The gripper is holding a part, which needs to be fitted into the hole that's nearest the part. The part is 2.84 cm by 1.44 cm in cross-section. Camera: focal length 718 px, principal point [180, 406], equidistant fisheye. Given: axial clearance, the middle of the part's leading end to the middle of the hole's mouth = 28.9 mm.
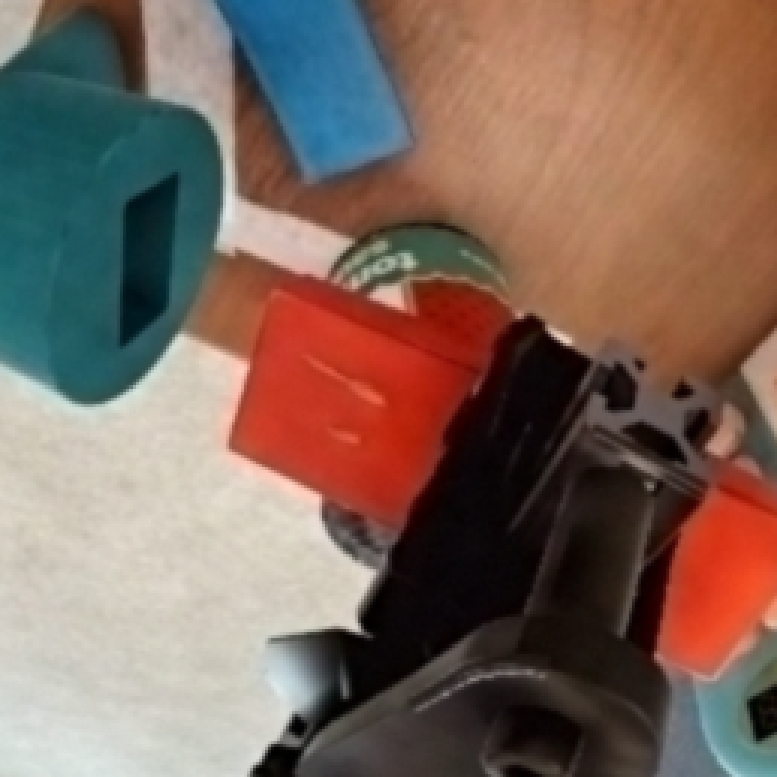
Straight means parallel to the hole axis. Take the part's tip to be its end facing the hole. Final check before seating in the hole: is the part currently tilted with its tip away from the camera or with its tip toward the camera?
It is tilted with its tip 2.1° away from the camera.
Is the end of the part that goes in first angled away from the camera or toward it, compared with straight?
away
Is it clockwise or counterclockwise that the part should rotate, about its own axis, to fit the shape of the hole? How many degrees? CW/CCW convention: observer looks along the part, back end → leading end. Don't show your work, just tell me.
17.0° counterclockwise
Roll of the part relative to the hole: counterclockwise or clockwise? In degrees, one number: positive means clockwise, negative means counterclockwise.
17.0
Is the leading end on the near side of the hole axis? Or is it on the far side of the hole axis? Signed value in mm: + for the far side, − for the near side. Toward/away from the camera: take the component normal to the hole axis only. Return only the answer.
-6.3
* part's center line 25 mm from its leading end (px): [408, 423]
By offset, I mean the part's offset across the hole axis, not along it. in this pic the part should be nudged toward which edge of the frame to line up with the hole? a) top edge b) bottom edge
a
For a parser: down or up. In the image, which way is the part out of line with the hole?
down
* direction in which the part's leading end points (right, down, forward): [-0.84, -0.40, 0.37]
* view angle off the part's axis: 72.9°
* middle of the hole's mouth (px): [148, 261]
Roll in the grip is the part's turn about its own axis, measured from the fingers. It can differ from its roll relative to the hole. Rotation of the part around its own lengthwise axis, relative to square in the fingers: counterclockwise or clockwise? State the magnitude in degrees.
25.8° clockwise
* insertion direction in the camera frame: [-0.85, -0.40, 0.34]
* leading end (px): [265, 359]
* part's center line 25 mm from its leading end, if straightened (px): [408, 422]
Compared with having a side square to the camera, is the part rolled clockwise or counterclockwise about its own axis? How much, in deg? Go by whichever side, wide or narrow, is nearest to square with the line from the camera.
22.4° counterclockwise
